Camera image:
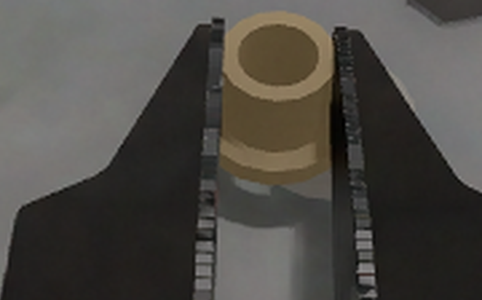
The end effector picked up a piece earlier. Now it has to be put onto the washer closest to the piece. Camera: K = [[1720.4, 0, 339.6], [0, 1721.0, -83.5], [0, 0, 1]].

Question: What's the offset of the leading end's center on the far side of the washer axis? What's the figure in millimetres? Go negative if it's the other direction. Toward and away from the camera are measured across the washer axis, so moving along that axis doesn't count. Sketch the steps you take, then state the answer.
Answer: Leading end at (274, 121), washer at (330, 115)
Gap along the axis ≈ 3.5 mm
Pushed straight on, it lands at (272, 144)
Its miss has a component of 35.1 px toward the camera
Scale that way ≈ 8.85 px/mm
Offset = 35.1 / 8.85 = 4.0 mm
Final answer: -4.0

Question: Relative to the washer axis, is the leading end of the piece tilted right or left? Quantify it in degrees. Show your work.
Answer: Leading end at (274, 121)
10 mm back along its center line: (278, 47)
If it were straight, that would be at (280, 48)
The difference has a component of 2.1 px left
At about 11.87 px/mm, that's 2.1 / 11.87 = 0.2 mm
Its back end leans asin(0.2 / 10) = 1° that way, so its leading end points right
Final answer: right, 1°

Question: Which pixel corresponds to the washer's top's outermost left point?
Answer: (243, 106)

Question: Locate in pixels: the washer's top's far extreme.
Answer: (336, 48)

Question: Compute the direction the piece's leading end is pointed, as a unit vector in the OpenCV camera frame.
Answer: [-0.06, 0.71, 0.70]

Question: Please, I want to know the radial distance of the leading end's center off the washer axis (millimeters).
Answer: 6.3 mm
